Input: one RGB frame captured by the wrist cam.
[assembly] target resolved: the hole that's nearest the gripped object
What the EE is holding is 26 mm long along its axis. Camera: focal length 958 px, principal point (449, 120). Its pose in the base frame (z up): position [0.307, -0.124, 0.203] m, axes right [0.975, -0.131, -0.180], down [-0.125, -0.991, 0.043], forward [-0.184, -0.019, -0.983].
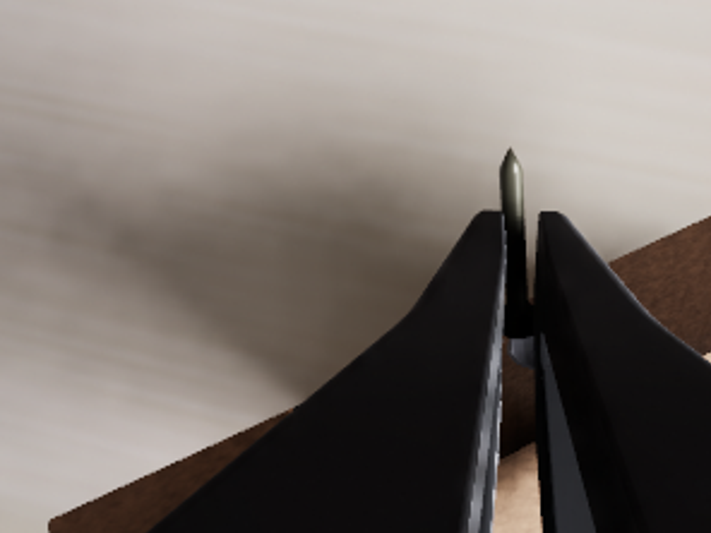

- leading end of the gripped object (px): (518, 323)
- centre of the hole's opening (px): (544, 343)
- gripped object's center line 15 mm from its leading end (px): (513, 224)
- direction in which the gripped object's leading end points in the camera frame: [0.07, 0.88, 0.47]
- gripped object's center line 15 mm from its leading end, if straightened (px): (497, 224)
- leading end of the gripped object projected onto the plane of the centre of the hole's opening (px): (527, 365)
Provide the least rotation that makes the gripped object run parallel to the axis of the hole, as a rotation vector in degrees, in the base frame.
[-1, -3, 7]
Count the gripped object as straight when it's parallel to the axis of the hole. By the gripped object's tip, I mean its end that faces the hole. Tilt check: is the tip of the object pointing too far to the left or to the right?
left
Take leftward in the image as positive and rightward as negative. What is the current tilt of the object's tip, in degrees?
7°
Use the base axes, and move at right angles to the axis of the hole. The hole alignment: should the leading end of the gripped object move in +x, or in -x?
+x
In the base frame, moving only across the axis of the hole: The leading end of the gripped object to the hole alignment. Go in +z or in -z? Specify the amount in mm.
3.6 mm -z
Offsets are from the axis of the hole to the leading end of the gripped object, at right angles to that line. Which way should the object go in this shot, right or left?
It should go right.
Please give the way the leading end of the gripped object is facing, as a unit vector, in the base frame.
[-0.13, -0.89, -0.44]
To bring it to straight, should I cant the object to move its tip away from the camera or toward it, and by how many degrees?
Tip toward the camera, 2°
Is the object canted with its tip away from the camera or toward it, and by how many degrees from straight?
Tip away from the camera, 2°
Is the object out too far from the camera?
No
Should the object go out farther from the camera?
Yes
